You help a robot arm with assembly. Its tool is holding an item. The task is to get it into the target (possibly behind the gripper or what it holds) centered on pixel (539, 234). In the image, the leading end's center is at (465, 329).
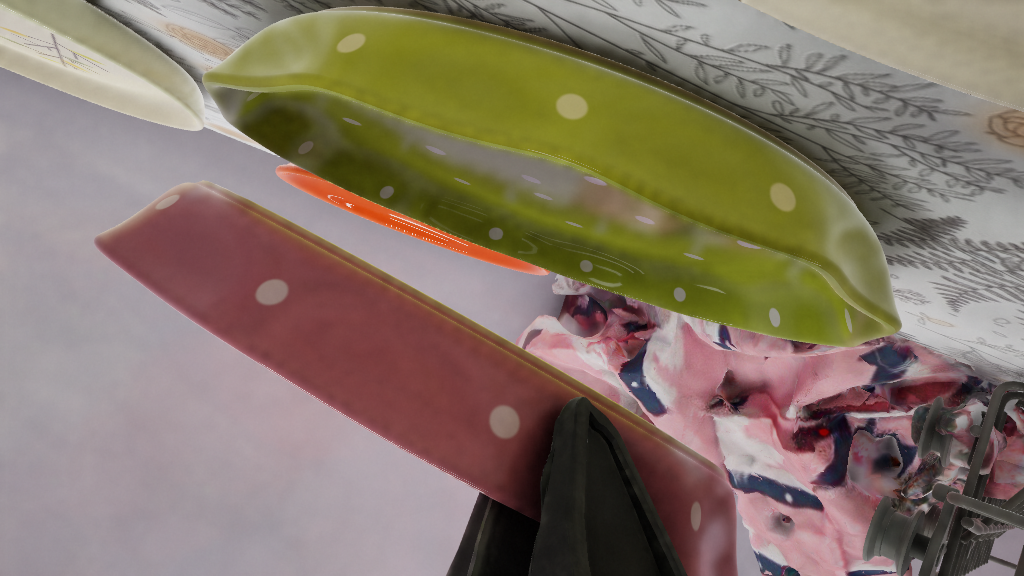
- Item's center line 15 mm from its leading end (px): (441, 372)
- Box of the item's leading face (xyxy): [200, 177, 728, 472]
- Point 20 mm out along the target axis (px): (517, 296)
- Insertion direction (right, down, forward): [0.34, -0.94, 0.05]
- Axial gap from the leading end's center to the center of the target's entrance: 34.6 mm
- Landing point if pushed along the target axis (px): (504, 223)

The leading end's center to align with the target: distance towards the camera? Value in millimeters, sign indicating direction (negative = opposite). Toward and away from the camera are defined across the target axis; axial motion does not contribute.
4.5

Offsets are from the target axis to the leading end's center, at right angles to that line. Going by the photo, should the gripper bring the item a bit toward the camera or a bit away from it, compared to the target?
A bit toward the camera, 4.5 mm.

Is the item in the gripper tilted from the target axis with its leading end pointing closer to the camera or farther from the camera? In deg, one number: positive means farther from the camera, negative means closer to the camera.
3

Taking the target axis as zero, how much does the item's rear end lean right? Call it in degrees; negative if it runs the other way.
-9

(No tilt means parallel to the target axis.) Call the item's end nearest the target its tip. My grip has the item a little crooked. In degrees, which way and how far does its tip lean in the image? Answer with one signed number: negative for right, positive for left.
-9°
